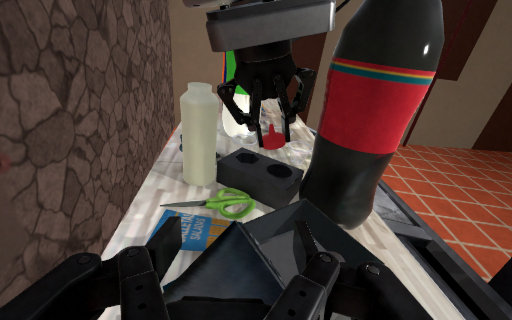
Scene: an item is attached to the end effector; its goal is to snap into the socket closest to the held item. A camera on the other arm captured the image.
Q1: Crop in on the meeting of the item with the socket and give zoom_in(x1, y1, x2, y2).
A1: zoom_in(220, 100, 320, 200)
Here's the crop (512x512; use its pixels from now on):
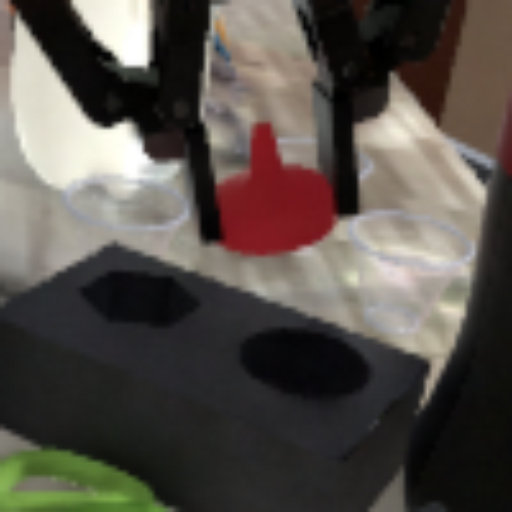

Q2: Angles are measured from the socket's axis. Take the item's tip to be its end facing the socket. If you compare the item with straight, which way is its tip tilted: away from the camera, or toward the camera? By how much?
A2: Away from the camera, 5.0 degrees

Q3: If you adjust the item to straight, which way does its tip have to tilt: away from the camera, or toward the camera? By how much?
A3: Toward the camera, 5.0 degrees

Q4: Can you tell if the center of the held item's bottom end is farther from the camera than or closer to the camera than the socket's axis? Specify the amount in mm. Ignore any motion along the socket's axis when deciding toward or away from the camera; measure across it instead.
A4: Unclear from this view: probably between 5 mm farther and 20 mm farther. I'd look again from closer, or from another side.

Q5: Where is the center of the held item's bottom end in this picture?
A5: [273, 225]

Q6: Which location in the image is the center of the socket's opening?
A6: [304, 361]

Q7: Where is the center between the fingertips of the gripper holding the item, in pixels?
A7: [274, 219]

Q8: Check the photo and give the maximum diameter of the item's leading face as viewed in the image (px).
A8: 126 px

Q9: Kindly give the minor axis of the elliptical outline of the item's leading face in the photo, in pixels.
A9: 57 px

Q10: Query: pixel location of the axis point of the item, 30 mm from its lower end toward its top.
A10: [262, 136]

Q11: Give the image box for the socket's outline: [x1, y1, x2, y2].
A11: [238, 328, 371, 398]

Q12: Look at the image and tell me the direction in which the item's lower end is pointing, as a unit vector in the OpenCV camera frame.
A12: [0.15, 0.85, 0.50]

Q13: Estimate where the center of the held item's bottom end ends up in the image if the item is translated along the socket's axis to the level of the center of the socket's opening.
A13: [253, 340]
